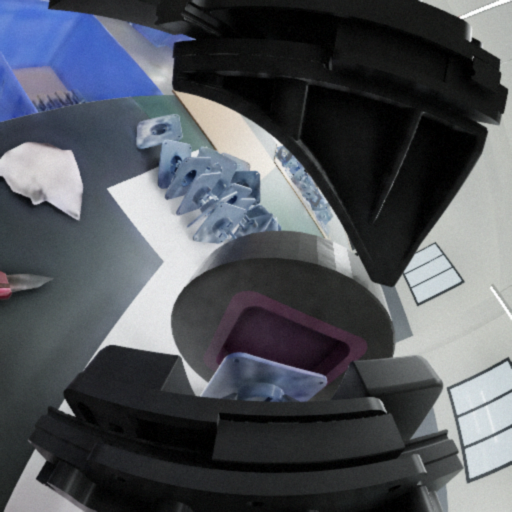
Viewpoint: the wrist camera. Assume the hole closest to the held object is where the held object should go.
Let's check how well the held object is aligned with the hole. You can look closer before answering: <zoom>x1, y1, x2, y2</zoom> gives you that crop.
<zoom>150, 230, 400, 480</zoom>
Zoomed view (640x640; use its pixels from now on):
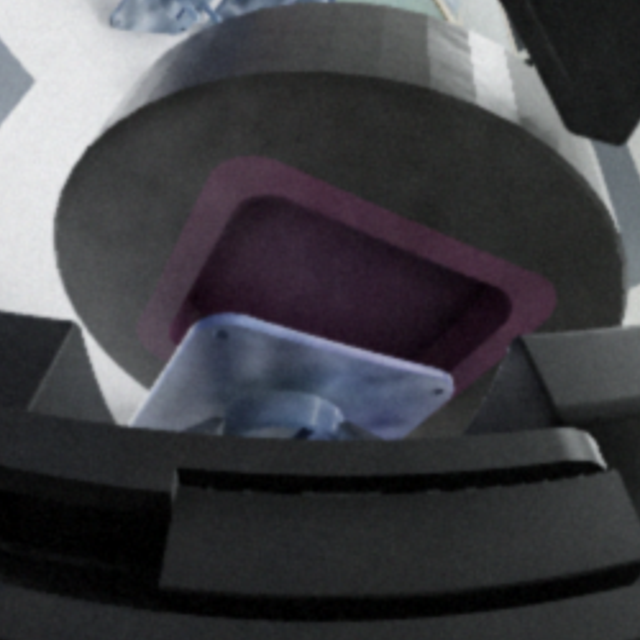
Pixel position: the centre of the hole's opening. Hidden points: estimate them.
(328, 330)
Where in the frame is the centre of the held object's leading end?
(282, 412)
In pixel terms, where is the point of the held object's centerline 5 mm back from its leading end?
(282, 429)
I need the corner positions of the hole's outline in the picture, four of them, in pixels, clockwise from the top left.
(249, 181), (529, 300), (381, 428), (160, 343)
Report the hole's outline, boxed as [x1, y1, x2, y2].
[160, 181, 529, 428]
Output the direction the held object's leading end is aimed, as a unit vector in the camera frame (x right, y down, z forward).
[0.03, -0.48, 0.88]
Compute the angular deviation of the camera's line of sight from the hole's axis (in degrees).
52.7 deg
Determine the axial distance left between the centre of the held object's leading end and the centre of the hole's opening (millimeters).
13.8 mm
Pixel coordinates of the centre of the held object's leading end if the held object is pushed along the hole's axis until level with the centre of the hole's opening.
(292, 369)
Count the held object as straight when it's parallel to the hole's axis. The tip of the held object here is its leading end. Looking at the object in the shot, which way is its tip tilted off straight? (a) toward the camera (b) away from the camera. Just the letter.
b
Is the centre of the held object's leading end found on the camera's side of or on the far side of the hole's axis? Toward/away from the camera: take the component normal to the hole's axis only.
Far side
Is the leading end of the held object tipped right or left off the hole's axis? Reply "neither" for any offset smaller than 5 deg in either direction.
Left
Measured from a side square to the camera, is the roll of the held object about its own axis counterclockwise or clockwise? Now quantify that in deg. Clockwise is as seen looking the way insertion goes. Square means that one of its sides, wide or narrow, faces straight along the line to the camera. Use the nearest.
Clockwise, 25.2 deg
